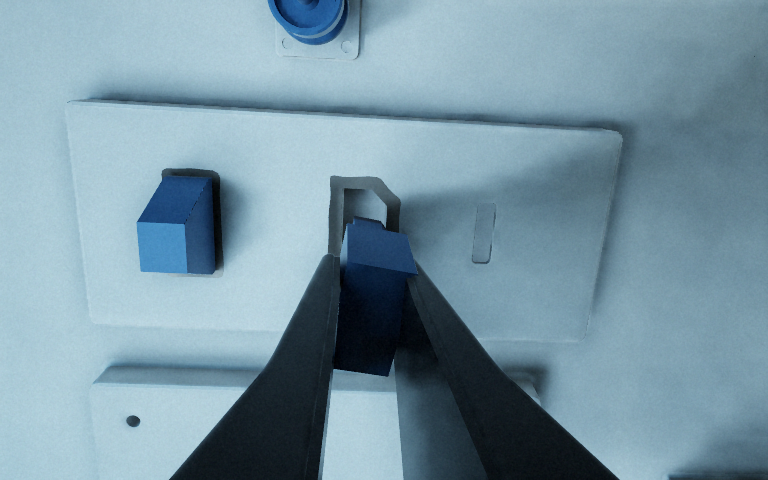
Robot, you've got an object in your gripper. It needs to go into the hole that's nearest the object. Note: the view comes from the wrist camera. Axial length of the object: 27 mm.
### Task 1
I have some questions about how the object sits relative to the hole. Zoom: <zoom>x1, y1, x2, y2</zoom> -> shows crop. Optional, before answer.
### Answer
<zoom>230, 140, 460, 370</zoom>
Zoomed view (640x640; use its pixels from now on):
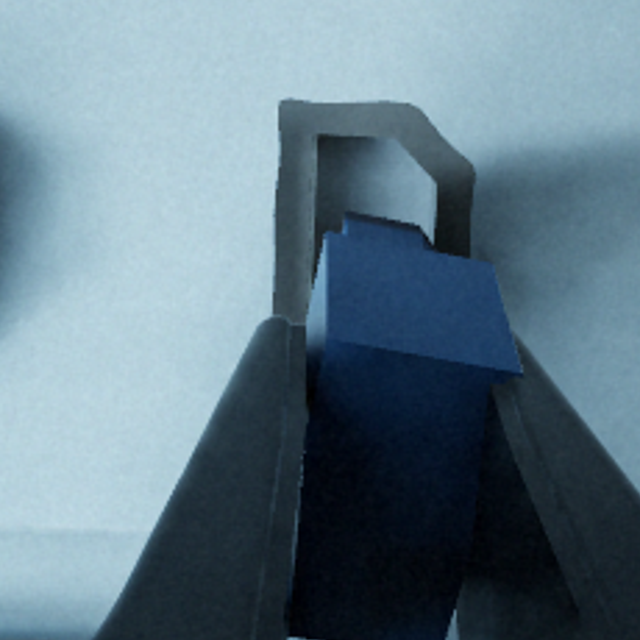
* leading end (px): [372, 317]
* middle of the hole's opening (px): [371, 251]
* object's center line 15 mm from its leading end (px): [379, 412]
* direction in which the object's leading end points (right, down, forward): [-0.07, -0.41, 0.91]
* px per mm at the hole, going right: 12.6
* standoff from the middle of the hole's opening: 4.0 mm
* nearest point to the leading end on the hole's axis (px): [370, 265]
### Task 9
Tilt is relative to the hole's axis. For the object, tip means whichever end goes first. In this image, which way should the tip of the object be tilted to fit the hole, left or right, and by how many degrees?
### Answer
Right, 2 degrees
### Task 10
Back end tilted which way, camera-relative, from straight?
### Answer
Away from the camera.
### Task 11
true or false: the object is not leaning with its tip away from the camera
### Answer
true
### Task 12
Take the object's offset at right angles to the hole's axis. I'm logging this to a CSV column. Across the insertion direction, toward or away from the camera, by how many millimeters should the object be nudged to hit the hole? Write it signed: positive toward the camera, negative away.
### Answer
4.2
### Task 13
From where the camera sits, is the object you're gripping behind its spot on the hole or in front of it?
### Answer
Behind
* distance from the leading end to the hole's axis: 4.2 mm
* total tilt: 8°
